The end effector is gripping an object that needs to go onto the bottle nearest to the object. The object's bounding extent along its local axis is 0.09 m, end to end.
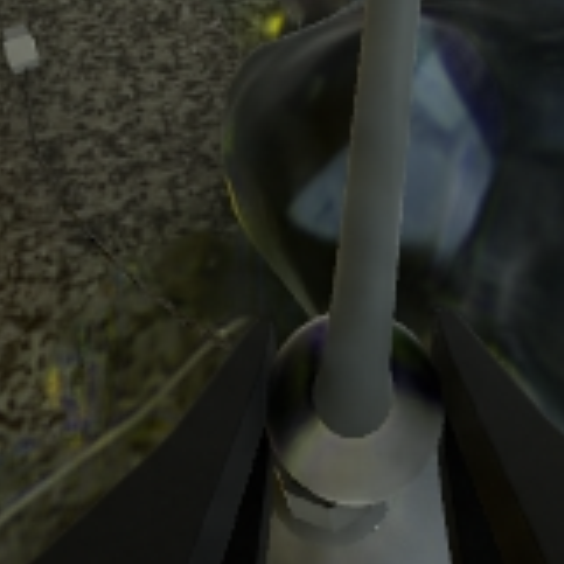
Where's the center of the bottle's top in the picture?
(327, 444)
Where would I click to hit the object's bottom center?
(355, 417)
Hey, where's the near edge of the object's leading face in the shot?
(364, 505)
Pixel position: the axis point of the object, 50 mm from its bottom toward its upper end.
(350, 355)
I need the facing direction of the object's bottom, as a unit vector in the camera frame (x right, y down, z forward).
[0.04, 0.49, 0.87]
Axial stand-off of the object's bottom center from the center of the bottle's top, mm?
11 mm
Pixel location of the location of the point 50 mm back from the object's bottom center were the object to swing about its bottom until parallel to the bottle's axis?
(345, 244)
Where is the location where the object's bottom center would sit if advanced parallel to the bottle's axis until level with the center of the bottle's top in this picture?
(356, 442)
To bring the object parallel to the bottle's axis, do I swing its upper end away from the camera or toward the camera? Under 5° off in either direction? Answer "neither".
Away
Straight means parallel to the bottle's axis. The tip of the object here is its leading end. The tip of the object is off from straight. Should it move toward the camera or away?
toward
